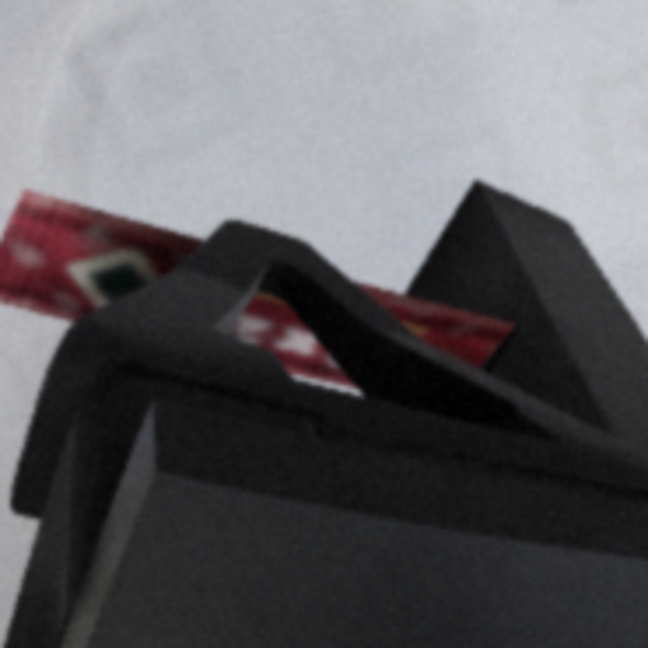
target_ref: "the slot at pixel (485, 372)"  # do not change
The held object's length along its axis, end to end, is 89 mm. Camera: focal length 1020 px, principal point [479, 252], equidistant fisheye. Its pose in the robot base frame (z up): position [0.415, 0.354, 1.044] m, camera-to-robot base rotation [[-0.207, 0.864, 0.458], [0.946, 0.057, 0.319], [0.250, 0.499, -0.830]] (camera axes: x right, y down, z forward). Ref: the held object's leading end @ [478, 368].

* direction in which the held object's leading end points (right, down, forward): [0.84, 0.25, 0.49]
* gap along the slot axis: 8.0 mm
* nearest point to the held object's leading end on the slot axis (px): [452, 360]
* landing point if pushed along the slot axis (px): [513, 380]
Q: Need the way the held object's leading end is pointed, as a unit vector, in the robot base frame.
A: [0.27, 0.96, -0.07]
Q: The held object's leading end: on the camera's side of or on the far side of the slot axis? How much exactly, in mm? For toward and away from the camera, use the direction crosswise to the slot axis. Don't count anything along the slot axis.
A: 10.9 mm to the camera's side
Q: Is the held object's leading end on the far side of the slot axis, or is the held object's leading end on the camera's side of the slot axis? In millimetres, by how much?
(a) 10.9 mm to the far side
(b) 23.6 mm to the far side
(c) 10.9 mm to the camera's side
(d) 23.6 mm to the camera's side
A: c
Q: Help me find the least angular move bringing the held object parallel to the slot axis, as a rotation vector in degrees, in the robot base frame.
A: [4, -1, -4]
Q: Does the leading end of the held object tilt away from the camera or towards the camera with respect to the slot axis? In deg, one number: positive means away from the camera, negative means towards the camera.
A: 1.7
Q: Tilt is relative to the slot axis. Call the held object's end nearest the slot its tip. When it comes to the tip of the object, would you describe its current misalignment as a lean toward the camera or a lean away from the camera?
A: Away
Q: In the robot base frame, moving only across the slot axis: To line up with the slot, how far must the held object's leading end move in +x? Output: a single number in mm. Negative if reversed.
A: 5.2
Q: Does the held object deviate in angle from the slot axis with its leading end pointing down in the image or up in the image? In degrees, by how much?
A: 5.1° up
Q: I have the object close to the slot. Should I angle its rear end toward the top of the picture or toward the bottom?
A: Top
